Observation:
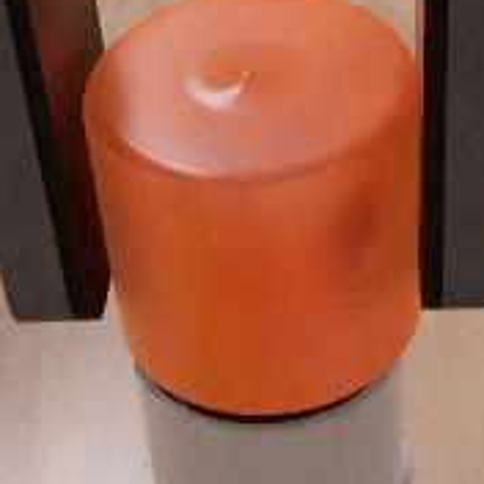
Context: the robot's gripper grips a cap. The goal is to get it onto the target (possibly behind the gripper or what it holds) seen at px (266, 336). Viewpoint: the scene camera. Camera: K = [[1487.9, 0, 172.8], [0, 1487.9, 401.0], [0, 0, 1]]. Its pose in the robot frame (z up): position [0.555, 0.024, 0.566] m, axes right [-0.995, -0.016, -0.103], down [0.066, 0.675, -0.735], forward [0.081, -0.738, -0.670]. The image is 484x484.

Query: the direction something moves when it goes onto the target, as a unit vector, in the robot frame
[0.00, 0.00, -1.00]

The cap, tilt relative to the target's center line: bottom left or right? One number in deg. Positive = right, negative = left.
1

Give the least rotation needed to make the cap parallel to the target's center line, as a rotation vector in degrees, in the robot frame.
[6, -1, 0]

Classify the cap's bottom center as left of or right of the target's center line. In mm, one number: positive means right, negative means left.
0.5

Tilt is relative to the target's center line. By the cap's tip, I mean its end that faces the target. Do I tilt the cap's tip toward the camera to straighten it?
Yes.

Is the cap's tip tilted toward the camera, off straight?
No.

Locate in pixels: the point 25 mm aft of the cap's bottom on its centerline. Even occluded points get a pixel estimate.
[246, 73]

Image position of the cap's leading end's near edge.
[279, 415]

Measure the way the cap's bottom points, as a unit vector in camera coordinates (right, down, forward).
[0.12, 0.66, 0.75]

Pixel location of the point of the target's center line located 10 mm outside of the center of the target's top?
[259, 249]

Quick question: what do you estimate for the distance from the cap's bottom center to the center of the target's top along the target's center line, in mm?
3.8 mm

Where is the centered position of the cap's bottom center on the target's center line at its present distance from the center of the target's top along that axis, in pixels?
[263, 304]

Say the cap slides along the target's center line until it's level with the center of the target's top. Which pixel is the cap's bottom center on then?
[272, 333]
